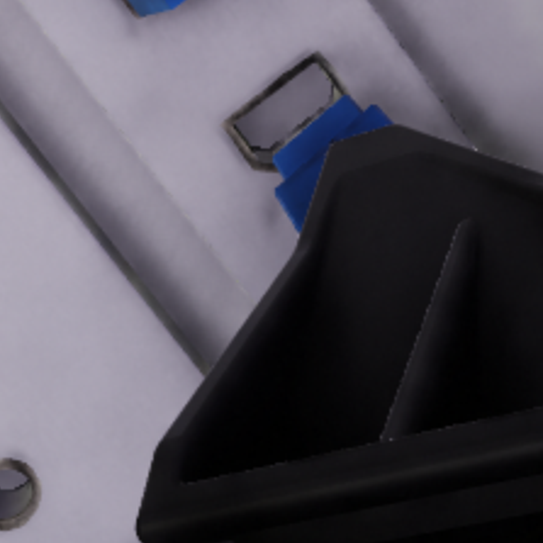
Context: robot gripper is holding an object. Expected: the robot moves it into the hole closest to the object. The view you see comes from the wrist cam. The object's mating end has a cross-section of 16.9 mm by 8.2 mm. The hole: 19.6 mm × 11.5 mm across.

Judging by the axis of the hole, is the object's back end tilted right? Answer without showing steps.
Yes
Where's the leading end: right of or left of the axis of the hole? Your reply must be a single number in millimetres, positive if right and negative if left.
2
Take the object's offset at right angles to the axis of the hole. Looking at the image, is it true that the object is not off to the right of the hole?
No
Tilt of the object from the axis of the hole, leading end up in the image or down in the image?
Up
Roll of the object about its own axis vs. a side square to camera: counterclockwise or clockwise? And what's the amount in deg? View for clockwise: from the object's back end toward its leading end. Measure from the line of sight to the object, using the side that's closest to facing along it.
Counterclockwise, 4°
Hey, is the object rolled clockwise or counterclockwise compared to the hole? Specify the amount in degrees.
Counterclockwise, 4°
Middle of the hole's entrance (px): [292, 117]
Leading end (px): [322, 140]
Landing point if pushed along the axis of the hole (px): [302, 114]
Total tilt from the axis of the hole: 13°
